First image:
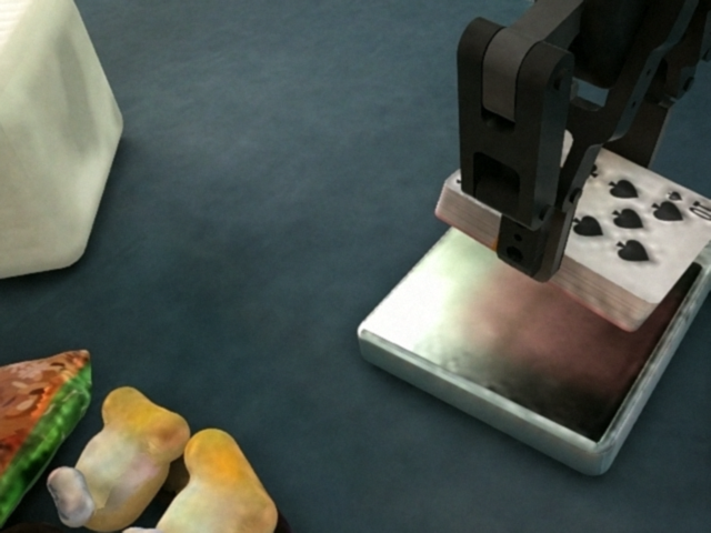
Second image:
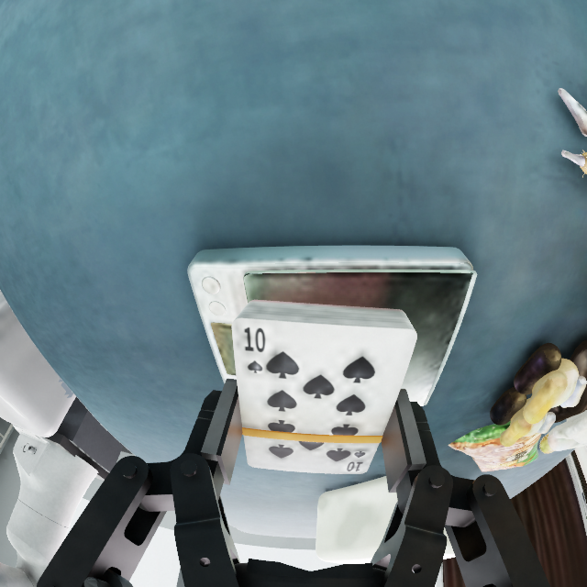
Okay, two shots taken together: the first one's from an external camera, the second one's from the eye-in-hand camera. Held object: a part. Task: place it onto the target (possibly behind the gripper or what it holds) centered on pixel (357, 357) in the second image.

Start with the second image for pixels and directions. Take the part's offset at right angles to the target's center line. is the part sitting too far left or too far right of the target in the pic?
too far left
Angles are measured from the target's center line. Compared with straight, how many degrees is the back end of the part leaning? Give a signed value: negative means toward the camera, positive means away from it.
-9°
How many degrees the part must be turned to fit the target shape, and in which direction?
5° counterclockwise
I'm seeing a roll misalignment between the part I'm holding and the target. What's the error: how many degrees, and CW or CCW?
5° CW
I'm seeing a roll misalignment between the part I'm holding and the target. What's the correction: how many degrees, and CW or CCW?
5° CCW
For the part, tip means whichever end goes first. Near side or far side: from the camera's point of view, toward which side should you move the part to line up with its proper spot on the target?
Far side
